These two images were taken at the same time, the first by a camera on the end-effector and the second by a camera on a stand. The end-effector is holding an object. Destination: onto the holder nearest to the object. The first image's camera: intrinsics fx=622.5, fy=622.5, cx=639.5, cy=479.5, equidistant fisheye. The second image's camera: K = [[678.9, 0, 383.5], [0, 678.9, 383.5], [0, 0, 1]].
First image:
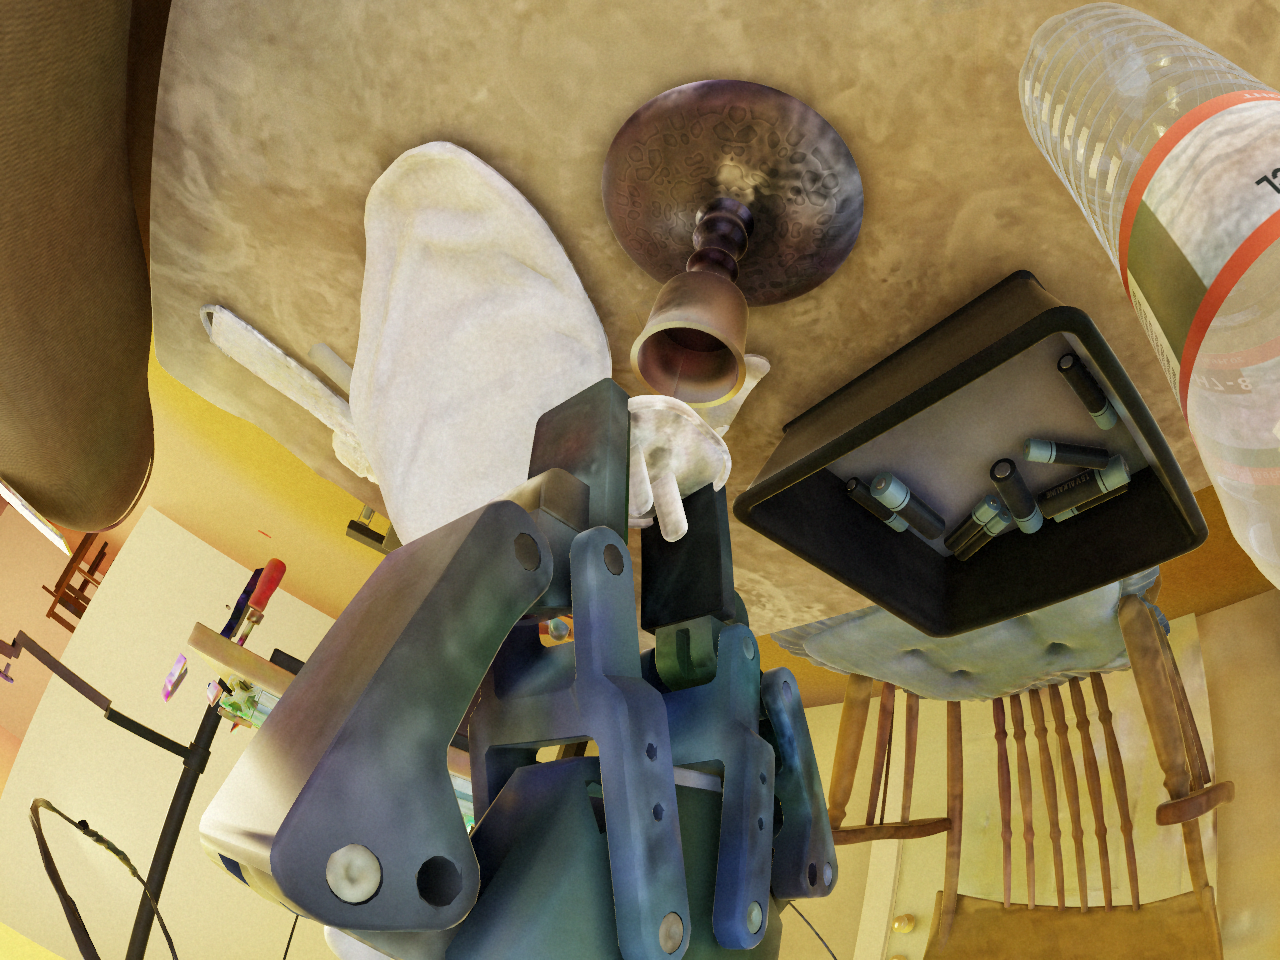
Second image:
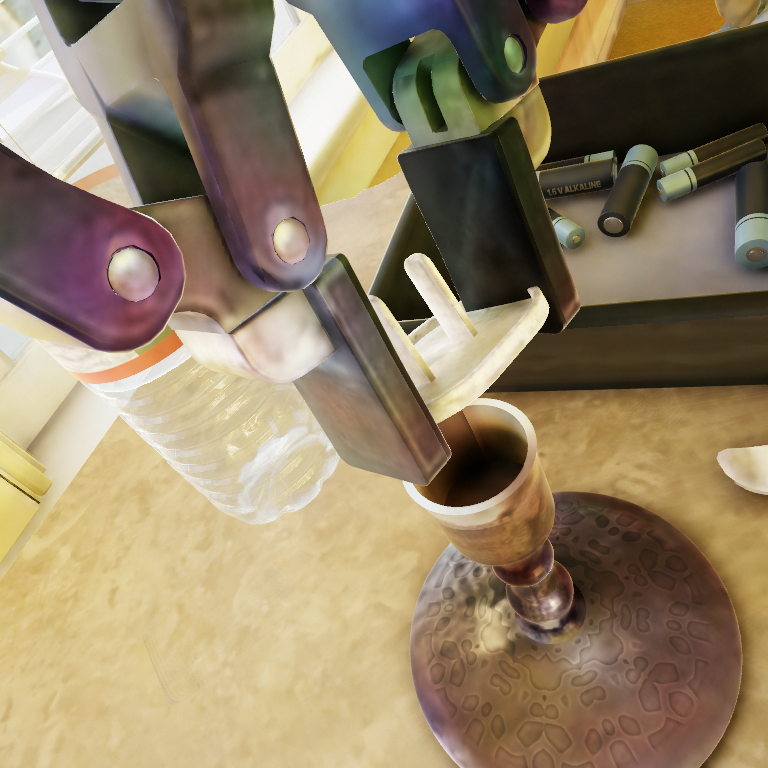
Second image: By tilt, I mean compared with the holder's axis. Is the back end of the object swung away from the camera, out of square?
Yes

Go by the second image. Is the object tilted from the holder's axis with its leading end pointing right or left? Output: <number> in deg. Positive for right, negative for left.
7

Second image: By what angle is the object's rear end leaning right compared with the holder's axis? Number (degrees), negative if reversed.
-7

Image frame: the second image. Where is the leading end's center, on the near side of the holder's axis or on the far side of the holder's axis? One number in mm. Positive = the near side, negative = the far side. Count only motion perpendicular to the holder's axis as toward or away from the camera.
4.4

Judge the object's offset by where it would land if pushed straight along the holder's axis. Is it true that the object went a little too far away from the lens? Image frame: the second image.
No

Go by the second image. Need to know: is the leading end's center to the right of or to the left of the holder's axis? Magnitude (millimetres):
right, 4.5 mm

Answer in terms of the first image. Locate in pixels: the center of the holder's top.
[687, 367]

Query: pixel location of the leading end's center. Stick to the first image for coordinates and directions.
[644, 462]

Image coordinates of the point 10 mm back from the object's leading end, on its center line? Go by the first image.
[652, 494]

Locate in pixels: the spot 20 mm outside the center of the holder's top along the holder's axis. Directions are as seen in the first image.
[671, 425]

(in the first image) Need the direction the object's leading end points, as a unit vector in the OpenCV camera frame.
[-0.16, -0.72, 0.67]

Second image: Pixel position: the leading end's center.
[448, 365]

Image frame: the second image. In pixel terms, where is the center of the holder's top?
[466, 452]

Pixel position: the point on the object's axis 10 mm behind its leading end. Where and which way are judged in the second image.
[417, 319]

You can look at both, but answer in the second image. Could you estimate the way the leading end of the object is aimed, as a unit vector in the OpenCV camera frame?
[0.55, 0.77, 0.31]

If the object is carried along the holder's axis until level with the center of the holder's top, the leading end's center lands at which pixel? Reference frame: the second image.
[493, 458]

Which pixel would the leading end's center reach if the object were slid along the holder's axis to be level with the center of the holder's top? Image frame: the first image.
[669, 377]

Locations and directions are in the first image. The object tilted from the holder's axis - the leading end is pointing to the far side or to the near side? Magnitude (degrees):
far side, 11°

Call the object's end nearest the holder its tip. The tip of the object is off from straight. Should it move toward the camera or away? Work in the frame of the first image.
toward
